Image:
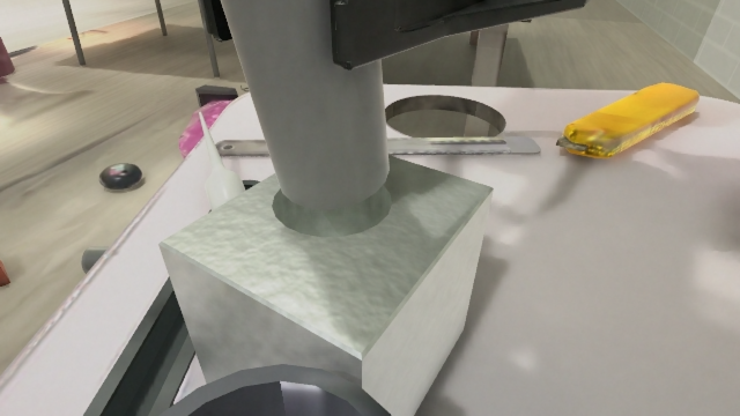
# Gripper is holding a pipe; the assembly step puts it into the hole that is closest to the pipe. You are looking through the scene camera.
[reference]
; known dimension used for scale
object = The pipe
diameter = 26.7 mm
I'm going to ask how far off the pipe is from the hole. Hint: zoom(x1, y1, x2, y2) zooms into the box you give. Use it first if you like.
zoom(160, 0, 520, 360)
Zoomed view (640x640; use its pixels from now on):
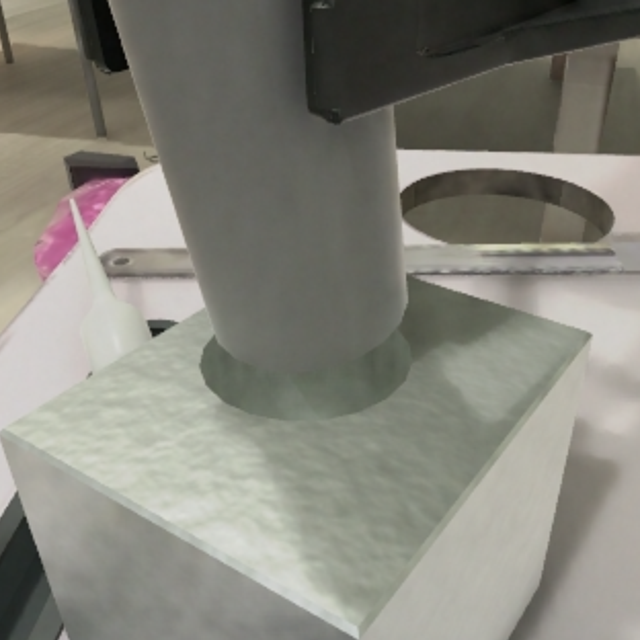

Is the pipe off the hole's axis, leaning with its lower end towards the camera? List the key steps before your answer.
If it were straight, the pipe would be seen about 60° from end-on
It's seen about 52° from end-on
Its back end leans 60 - 52 = 8° towards the camera, so its lower end points away from the camera
So: No

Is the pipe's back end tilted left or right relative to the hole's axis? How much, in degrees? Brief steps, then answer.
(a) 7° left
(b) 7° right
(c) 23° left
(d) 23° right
Lower end at [309, 303]
30 mm back along its center line: [267, 89]
If it were straight, that would be at [300, 73]
The difference has a component of 32.7 px left
At about 9.05 px/mm, that's 32.7 / 9.05 = 3.6 mm
Its back end leans asin(3.6 / 30) = 7° that way, so its lower end points right
So: a

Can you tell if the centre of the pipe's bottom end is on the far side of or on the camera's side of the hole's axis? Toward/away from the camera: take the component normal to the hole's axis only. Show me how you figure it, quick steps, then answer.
Lower end at [309, 303], hole at [307, 355]
Gap along the axis ≈ 7.5 mm
Pushed straight in, it lands at [310, 348]
Its miss has a component of 6.1 px away from the camera
Scale that way ≈ 3.91 px/mm
Offset = 6.1 / 3.91 = 1.6 mm
So: Far side

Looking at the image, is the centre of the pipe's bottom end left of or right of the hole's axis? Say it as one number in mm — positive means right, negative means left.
0.6

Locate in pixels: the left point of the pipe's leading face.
[210, 315]

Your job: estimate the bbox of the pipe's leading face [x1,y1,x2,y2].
[211, 245, 407, 372]

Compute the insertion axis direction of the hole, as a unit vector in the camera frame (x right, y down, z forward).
[-0.02, 0.82, 0.57]

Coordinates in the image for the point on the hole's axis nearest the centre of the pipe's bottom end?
[305, 308]
